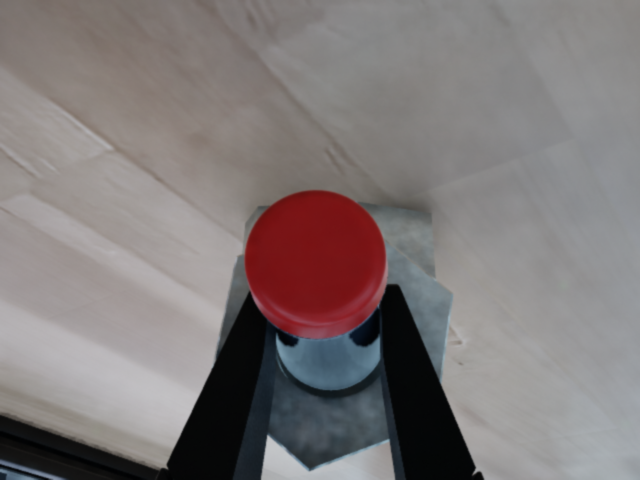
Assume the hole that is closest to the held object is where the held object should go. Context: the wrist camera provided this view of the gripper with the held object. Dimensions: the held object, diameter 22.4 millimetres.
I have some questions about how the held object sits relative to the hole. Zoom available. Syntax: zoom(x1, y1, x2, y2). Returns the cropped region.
zoom(250, 220, 470, 440)
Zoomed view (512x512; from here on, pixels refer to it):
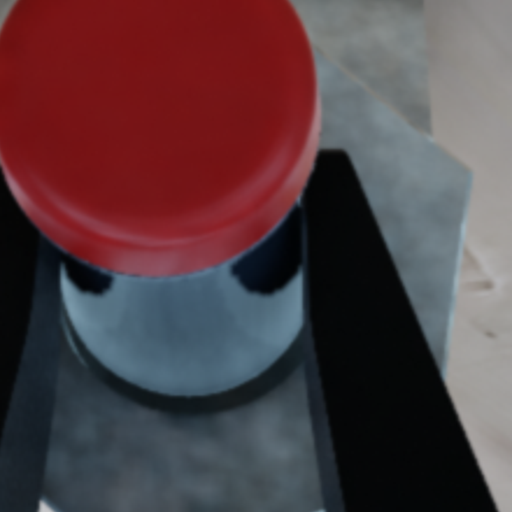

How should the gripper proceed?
It's lined up and straight, so push it straight in.
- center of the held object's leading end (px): [188, 269]
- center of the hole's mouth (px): [191, 272]
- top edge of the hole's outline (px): [191, 134]
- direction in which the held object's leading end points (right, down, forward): [0.05, 0.29, 0.96]
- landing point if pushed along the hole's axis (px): [188, 273]
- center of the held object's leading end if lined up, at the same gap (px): [191, 268]
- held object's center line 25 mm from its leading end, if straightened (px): [183, 222]
